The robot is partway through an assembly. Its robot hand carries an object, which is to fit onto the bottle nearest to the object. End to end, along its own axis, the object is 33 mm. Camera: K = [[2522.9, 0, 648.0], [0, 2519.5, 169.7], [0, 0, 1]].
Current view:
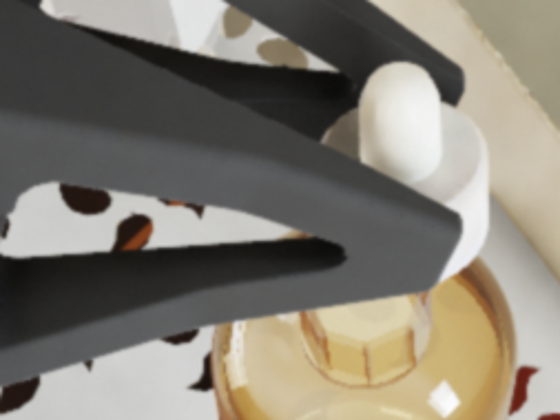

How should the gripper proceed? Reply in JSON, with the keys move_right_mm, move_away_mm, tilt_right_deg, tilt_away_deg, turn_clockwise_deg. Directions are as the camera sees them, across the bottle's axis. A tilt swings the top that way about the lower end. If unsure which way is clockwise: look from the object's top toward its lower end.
{"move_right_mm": -6.4, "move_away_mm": 0.9, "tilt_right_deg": 2, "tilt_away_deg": -11, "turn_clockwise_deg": 0}
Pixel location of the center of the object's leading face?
(403, 223)
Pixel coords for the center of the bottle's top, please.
(364, 291)
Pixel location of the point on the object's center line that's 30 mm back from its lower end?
(388, 81)
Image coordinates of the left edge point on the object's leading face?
(317, 230)
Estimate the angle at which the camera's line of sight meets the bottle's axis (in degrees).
27°
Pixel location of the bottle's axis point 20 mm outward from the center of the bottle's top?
(359, 228)
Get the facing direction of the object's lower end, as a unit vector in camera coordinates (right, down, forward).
[0.00, 0.65, 0.76]
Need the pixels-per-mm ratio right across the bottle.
6.7
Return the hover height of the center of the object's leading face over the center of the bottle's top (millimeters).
22.4 mm
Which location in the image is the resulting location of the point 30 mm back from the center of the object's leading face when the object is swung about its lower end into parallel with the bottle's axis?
(398, 116)
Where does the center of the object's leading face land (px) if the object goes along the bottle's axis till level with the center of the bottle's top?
(407, 293)
